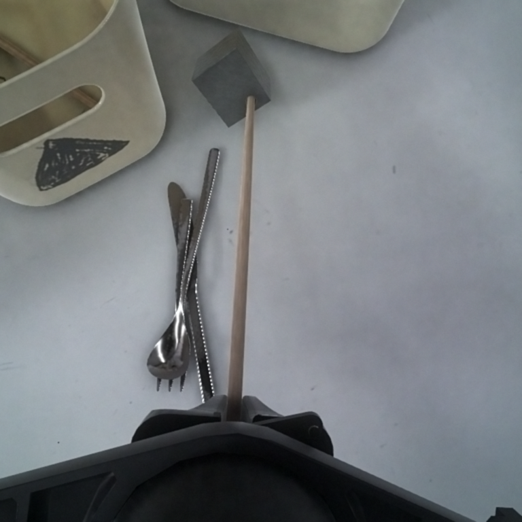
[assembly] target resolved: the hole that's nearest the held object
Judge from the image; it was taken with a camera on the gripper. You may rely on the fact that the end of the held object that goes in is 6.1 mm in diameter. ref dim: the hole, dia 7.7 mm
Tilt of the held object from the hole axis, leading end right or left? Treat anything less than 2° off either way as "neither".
neither

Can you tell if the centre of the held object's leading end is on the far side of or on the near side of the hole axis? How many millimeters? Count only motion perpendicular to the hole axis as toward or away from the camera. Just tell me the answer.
4 mm to the near side

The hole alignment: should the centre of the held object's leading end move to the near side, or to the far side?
Far side

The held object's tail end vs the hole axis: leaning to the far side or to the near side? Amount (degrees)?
13° to the far side

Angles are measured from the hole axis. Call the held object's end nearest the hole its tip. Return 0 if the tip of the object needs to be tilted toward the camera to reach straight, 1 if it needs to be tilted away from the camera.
1
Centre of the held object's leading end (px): (251, 98)
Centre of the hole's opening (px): (251, 101)
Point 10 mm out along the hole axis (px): (251, 107)
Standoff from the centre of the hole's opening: 4 mm
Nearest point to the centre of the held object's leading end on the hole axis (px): (251, 103)
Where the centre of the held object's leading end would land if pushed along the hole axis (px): (251, 96)
